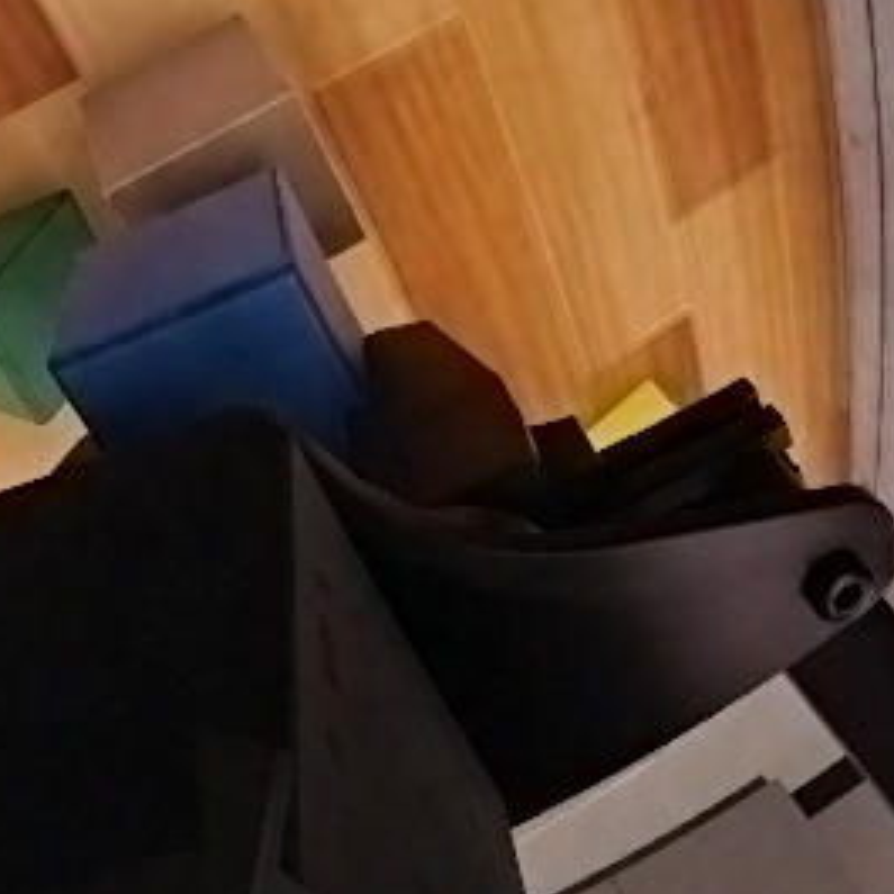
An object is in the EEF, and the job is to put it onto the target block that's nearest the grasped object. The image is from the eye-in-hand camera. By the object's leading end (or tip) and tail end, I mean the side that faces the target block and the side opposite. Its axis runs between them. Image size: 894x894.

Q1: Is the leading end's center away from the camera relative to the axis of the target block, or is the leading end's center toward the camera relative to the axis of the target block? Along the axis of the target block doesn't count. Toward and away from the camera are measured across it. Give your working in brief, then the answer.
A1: Leading end at (276, 389), target block at (243, 220)
Gap along the axis ≈ 18.3 mm
Pushed straight on, it lands at (240, 309)
Its miss has a component of 80.4 px away from the camera
Scale that way ≈ 5.33 px/mm
Offset = 80.4 / 5.33 = 15.1 mm
Final answer: Away

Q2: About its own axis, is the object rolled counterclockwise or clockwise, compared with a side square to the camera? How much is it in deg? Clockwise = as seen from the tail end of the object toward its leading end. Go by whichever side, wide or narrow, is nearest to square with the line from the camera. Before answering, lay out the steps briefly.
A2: Across its leading end, its midline runs from (181, 427) to (373, 348)
Square to the camera, that would run from (170, 398) to (381, 378)
So it's rolled about 20° counterclockwise
Final answer: Counterclockwise, 20°

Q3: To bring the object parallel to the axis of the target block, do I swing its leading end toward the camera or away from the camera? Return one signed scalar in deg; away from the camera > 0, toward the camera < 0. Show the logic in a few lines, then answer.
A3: Leading end at (276, 389)
10 mm back along its center line: (280, 430)
If it were straight, that would be at (298, 439)
The difference has a component of 12.9 px toward the camera
At about 5.09 px/mm, that's 12.9 / 5.09 = 2.5 mm
Its tail end leans asin(2.5 / 10) = 14° that way, so its leading end points away from the camera
Final answer: -14

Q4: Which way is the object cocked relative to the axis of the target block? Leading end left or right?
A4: Right

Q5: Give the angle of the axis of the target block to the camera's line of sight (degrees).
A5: 37°
